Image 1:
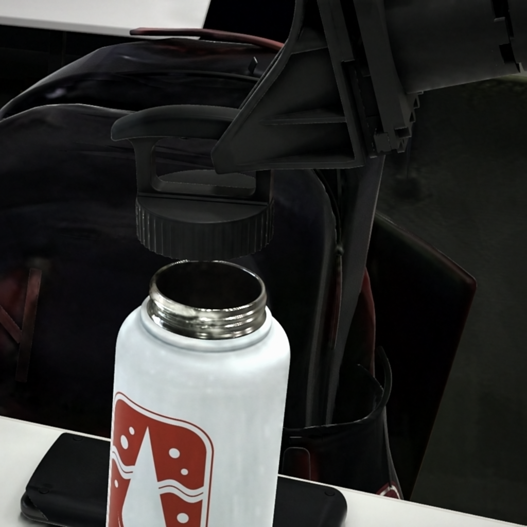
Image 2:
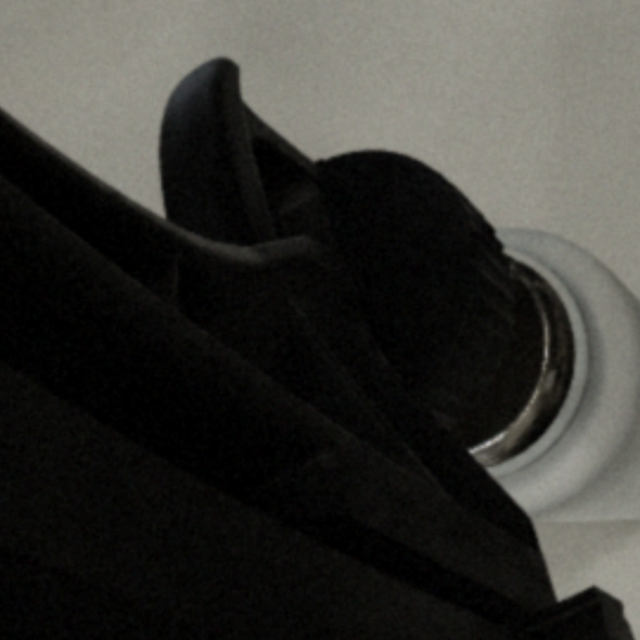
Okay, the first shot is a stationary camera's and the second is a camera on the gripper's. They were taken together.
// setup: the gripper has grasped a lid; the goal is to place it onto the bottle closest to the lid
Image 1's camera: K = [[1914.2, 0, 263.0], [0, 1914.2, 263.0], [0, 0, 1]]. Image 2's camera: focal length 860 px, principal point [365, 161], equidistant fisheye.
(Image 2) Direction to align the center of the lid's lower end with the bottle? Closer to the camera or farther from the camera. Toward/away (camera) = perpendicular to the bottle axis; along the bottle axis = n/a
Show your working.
Image 2: leading end at [381, 317], bottle at [445, 349]
Image 1: leading end at [205, 233], bottle at [208, 283]
Let g be the gap along the axis, d the offset away from image 2's camera, and s the offset downward in image 2
s ≈ -1.1 mm
In image 2 it looks 16.9 mm out along the axis: 0.47 g + 0.88 d = 16.9
In image 1 it looks 24.9 mm out along the axis: 0.89 g - 0.23 d - 0.39 s = 24.9
Solving: g = 28.5 mm, d = 4.0 mm
=> closer
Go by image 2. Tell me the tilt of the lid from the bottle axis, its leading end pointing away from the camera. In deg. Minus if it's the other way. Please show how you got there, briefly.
If it were straight, the lid would be seen about 33° from end-on
It's seen about 36° from end-on
Its back end leans 36 - 33 = 3° farther from the camera, so its leading end points closer to the camera
=> -3
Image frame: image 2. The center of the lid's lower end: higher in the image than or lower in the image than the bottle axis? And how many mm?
higher, 1.1 mm
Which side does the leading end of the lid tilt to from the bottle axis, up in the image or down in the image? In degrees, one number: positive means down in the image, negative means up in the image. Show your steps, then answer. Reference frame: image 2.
Leading end at [381, 317]
50 mm back along its center line: [251, 240]
If it were straight, that would be at [252, 259]
The difference has a component of 16.6 px up in the image
At about 5.18 px/mm, that's 16.6 / 5.18 = 3.2 mm
Its back end leans asin(3.2 / 50) = 4° that way, so its leading end points down in the image
=> 4
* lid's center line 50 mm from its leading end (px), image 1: [205, 141]
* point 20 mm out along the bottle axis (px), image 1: [211, 248]
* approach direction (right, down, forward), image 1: [-0.09, 0.89, 0.45]
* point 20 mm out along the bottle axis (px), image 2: [409, 334]
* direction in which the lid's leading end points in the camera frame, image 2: [0.52, 0.43, 0.74]
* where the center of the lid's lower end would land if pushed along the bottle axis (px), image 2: [434, 340]
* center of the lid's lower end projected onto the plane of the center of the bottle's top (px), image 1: [201, 284]
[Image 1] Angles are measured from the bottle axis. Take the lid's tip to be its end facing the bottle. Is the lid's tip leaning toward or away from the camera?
It's leaning toward the camera.
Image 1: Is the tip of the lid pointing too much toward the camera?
Yes
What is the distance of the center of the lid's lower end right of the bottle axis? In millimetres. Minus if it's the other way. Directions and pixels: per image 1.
-4.0
